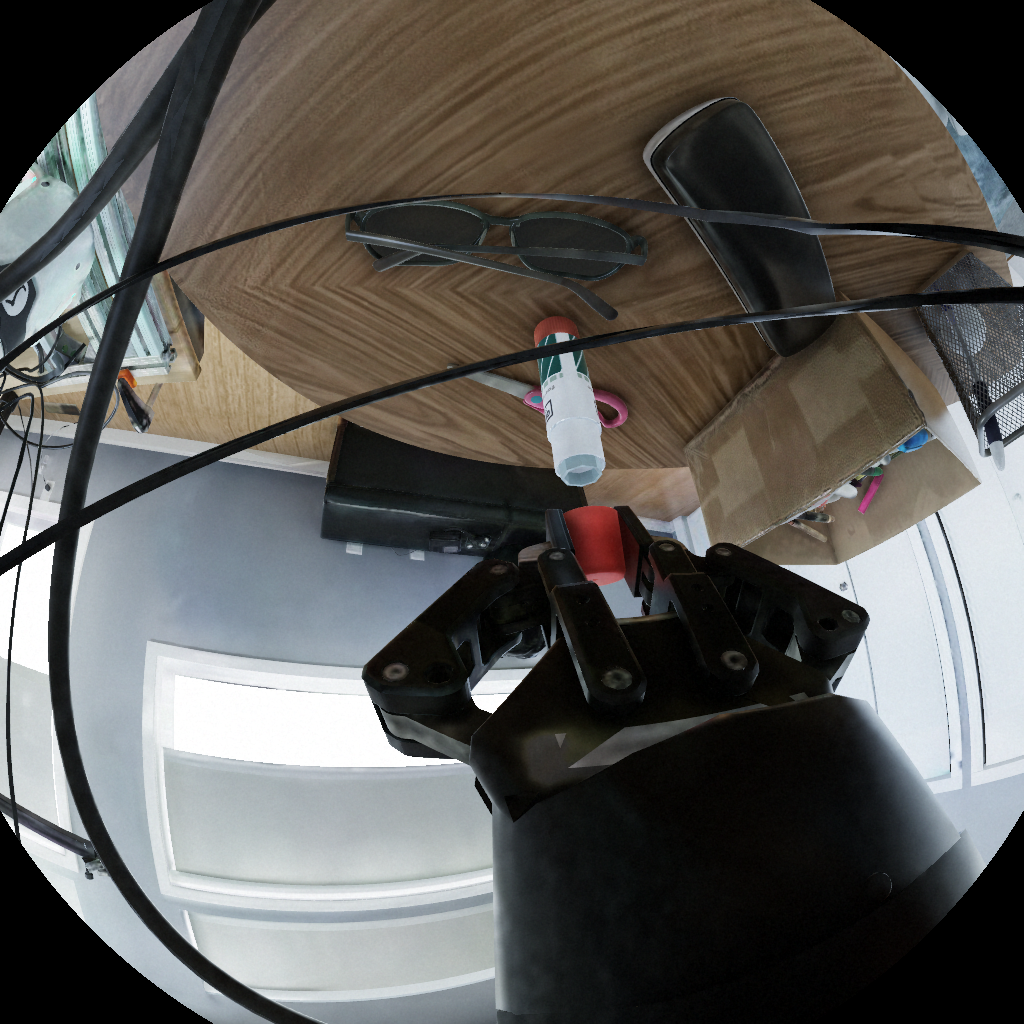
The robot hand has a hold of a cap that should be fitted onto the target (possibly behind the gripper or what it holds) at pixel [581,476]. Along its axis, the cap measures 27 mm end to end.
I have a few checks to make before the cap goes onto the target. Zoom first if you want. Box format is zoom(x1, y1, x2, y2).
zoom(500, 420, 690, 610)
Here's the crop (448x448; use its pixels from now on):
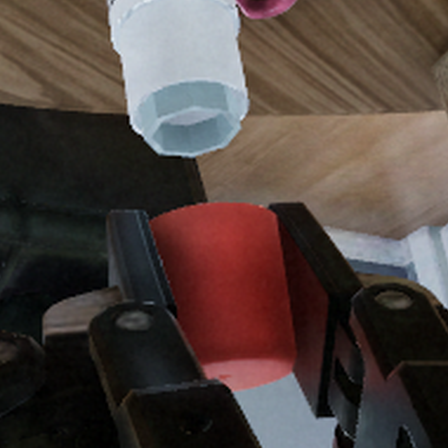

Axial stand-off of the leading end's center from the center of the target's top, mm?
22.9 mm

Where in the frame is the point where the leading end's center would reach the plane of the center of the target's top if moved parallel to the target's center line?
(190, 122)

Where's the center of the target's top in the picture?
(192, 132)

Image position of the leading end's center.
(206, 233)

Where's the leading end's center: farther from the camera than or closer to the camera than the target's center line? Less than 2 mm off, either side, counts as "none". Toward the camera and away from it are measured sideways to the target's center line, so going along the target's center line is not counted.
Closer

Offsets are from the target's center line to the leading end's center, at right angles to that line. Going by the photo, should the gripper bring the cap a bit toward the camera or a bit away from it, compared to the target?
A bit away from the camera, 3.9 mm.

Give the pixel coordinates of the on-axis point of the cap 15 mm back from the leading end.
(217, 313)

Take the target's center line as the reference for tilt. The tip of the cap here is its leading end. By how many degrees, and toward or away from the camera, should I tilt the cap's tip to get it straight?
2 degrees, away from the camera.

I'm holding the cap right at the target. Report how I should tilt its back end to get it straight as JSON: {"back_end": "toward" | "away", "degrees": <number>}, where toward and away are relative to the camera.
{"back_end": "toward", "degrees": 2}

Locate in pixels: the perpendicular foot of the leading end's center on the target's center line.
(208, 241)

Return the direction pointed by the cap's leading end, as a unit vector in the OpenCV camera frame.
[-0.05, -0.91, 0.41]
